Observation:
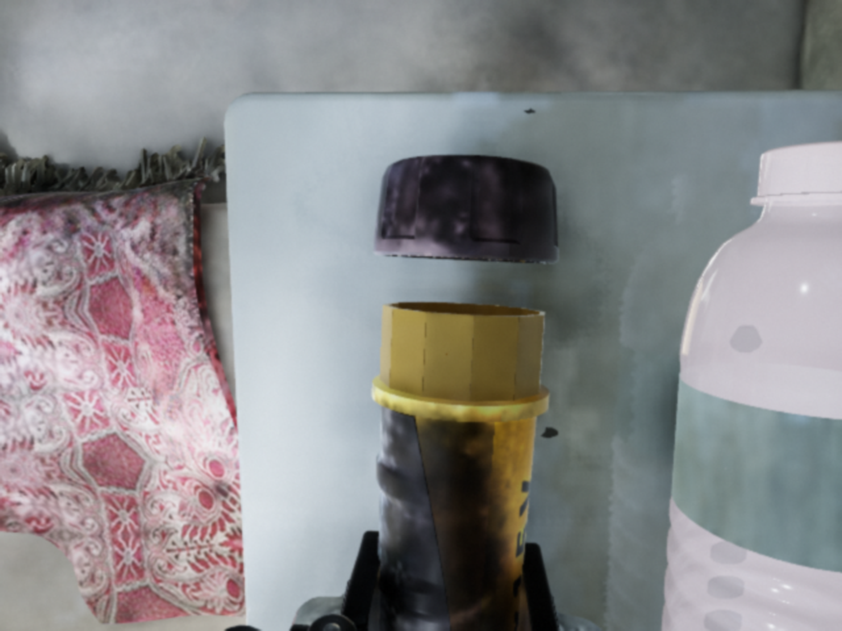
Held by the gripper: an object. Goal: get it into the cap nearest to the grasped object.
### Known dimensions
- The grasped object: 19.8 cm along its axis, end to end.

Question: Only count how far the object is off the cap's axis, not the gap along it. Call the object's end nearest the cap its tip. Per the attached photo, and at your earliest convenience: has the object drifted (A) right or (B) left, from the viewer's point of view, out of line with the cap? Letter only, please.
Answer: A
